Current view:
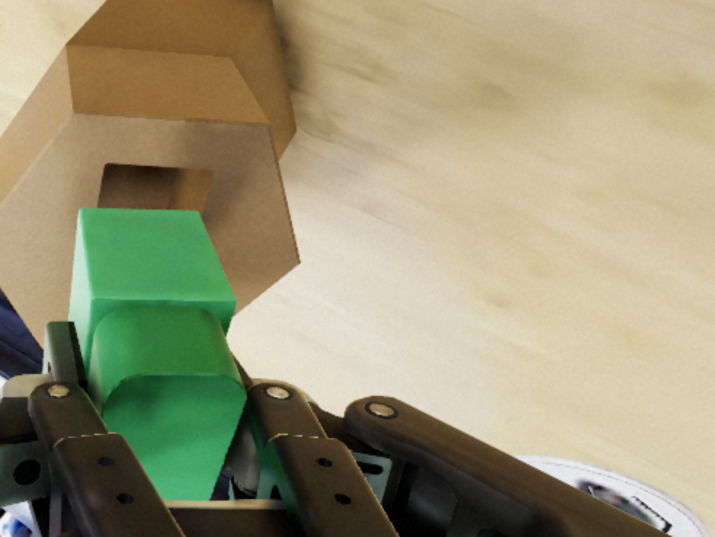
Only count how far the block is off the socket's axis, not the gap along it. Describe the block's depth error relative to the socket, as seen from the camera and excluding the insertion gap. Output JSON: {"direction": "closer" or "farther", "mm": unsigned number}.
{"direction": "closer", "mm": 4.8}

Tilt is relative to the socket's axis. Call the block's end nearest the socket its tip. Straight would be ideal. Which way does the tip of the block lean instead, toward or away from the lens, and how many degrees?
Away from the lens, 4°

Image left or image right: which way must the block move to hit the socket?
Image right

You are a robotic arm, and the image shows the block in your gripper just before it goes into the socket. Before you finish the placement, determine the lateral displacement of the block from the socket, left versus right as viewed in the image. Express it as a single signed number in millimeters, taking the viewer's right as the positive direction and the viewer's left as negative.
-7.2 mm

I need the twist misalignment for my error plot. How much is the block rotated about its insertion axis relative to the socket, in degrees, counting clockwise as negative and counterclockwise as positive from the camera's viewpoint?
2°

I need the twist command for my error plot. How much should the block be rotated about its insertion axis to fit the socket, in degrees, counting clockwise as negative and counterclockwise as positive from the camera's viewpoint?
-2°
